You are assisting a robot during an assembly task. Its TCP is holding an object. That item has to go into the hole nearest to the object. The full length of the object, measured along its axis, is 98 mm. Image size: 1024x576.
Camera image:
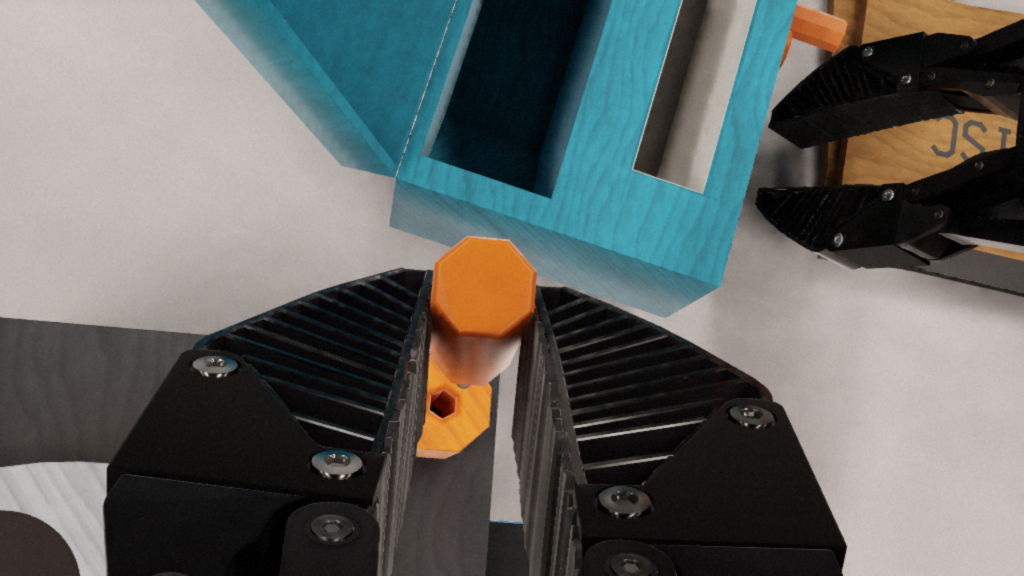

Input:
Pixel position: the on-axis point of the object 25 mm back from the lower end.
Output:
x=467, y=365

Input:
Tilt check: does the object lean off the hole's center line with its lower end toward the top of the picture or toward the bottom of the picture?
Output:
Down

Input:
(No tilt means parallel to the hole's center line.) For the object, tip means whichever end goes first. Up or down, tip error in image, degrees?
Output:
Down 2°

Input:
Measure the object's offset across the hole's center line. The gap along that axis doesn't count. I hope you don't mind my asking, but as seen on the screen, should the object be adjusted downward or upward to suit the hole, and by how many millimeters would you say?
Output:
Downward, 3.2 mm

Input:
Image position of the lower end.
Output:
x=463, y=381

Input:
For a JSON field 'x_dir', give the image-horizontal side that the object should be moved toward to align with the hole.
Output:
left

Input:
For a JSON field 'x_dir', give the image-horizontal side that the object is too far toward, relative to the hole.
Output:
right

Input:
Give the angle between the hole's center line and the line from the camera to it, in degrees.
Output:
7

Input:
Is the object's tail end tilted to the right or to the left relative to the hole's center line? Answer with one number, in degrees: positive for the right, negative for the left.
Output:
-4

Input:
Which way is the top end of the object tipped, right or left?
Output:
It's tipped left.

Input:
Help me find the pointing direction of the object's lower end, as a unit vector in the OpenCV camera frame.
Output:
[-0.07, 0.21, 0.97]

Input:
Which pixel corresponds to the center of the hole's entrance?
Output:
x=443, y=403

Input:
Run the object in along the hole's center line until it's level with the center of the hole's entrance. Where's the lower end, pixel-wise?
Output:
x=456, y=389

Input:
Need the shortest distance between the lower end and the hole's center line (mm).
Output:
4.3
